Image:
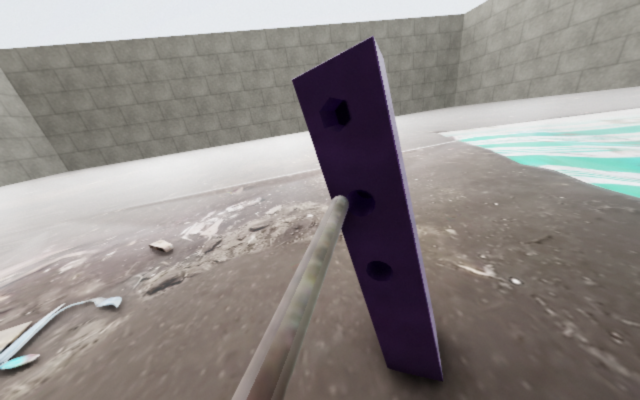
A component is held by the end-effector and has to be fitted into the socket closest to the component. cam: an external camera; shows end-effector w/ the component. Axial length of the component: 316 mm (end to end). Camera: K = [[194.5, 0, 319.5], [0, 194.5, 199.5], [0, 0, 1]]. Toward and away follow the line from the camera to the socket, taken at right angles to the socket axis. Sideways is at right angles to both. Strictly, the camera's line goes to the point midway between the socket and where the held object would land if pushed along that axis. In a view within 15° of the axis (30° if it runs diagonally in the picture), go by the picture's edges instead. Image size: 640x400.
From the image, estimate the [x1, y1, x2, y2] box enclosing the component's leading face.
[333, 193, 349, 208]
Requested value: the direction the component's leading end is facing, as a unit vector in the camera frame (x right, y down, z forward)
[0.28, -0.50, 0.82]
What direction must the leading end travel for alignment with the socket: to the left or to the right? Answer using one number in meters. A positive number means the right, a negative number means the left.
0.007
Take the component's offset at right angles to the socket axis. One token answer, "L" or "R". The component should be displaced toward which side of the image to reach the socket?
R
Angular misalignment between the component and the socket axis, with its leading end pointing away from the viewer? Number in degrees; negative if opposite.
-2.8
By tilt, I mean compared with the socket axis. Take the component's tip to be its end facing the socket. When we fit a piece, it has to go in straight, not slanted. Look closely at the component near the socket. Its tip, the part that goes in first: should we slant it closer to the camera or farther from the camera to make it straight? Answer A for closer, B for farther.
B
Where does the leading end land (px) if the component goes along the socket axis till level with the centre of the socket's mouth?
(342, 198)
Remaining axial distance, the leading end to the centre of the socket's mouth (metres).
0.002 m
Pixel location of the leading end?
(341, 201)
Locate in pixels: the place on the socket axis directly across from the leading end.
(358, 205)
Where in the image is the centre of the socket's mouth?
(359, 203)
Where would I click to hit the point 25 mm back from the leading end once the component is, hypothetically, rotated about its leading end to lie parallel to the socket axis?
(319, 234)
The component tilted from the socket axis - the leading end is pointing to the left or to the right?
Left
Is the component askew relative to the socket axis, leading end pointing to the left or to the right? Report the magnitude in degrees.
Left, 6.1°
